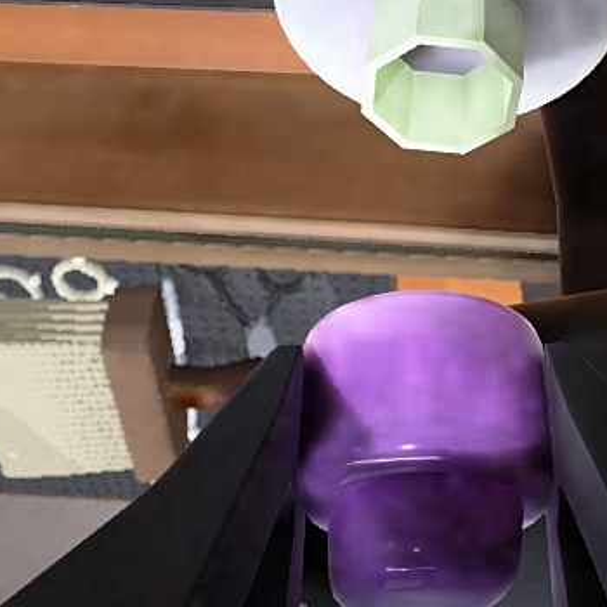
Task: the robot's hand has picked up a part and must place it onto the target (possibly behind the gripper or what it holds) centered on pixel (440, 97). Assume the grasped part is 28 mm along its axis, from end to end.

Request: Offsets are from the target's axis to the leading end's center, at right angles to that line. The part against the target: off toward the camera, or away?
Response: away

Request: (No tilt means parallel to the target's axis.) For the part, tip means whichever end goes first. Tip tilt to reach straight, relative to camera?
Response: 4° away from the camera.

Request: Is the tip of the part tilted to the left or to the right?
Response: The tip is tilted to the left.
